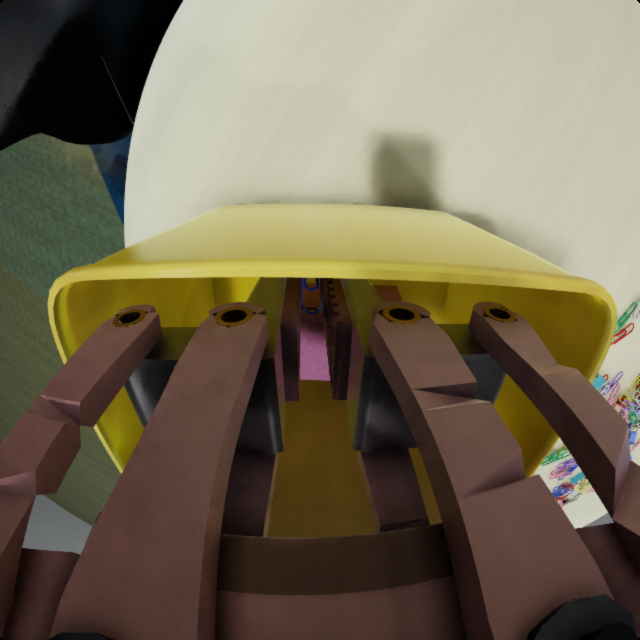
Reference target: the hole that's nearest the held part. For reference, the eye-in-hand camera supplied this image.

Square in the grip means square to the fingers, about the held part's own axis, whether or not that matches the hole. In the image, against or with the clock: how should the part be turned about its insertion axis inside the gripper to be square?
against the clock

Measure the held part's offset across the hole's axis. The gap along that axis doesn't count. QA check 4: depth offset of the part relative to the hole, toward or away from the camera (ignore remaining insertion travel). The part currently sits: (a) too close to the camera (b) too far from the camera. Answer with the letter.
a

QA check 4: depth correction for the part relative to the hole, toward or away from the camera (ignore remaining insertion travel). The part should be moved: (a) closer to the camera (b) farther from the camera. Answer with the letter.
b

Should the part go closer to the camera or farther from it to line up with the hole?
Farther

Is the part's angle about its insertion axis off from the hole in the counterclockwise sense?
No.
